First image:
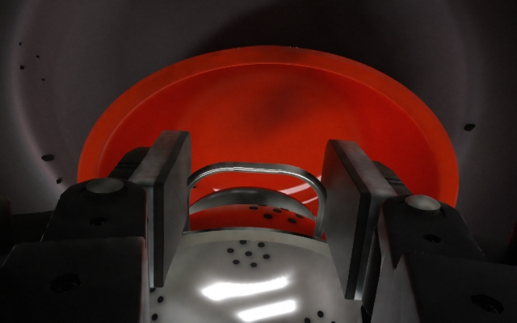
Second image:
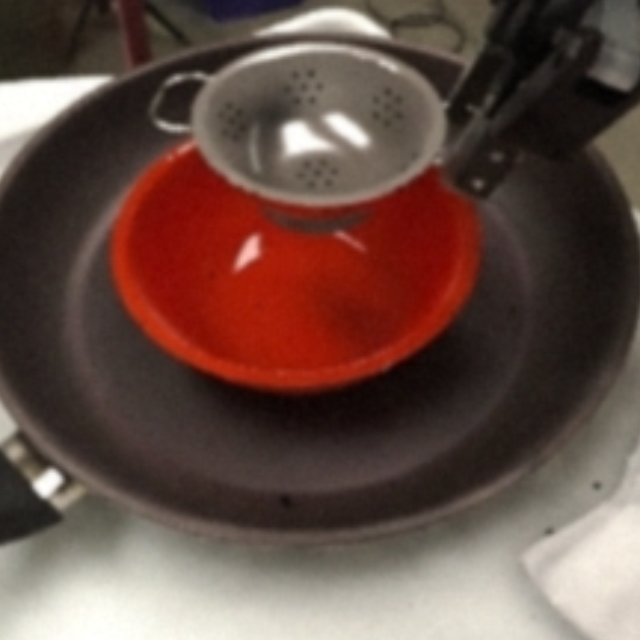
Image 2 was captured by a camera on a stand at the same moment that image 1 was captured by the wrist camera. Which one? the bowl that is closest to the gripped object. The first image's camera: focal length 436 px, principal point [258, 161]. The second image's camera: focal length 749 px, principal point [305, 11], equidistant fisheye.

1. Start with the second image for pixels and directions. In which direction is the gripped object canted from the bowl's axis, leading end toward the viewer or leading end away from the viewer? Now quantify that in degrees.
away, 1°
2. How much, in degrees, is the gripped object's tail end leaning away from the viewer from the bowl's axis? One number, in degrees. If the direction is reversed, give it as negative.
-1
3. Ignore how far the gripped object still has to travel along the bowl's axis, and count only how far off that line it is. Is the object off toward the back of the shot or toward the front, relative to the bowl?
Toward the back
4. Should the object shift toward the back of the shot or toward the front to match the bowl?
Toward the front
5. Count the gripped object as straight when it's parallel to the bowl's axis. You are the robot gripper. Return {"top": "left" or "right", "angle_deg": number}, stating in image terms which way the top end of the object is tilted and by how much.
{"top": "right", "angle_deg": 2}
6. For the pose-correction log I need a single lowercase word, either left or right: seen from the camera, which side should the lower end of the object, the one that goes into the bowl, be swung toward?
right
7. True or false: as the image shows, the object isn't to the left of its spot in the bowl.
True
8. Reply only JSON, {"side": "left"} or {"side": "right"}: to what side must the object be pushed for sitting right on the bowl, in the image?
{"side": "left"}
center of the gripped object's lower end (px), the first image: [248, 239]
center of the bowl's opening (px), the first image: [266, 217]
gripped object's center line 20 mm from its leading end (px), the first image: [247, 282]
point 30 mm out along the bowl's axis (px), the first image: [267, 275]
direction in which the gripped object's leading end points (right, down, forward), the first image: [0.01, -0.63, 0.78]
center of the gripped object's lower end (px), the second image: [317, 185]
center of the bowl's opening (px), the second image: [295, 226]
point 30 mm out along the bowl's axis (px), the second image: [292, 177]
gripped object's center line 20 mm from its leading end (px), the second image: [317, 150]
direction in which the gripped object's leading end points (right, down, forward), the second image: [0.00, 0.85, 0.52]
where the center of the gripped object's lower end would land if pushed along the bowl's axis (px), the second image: [318, 216]
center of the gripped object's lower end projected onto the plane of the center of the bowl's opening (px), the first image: [250, 203]
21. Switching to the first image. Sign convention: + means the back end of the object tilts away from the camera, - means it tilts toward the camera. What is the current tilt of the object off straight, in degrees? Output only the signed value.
-2
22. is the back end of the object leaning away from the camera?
no
